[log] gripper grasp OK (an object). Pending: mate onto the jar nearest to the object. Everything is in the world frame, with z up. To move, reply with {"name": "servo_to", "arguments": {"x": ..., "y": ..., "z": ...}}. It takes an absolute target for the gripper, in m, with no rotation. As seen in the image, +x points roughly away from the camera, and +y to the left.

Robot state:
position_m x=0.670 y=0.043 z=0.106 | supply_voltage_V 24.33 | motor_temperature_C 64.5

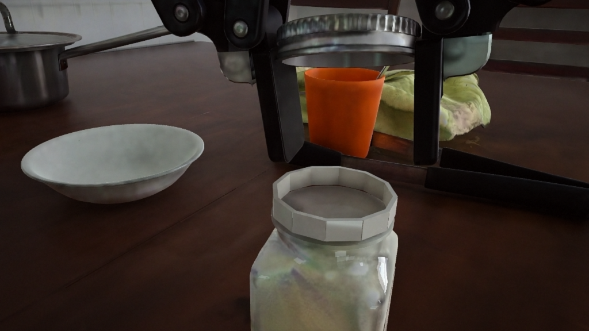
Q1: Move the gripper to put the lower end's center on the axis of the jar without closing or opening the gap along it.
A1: {"name": "servo_to", "arguments": {"x": 0.655, "y": 0.047, "z": 0.106}}
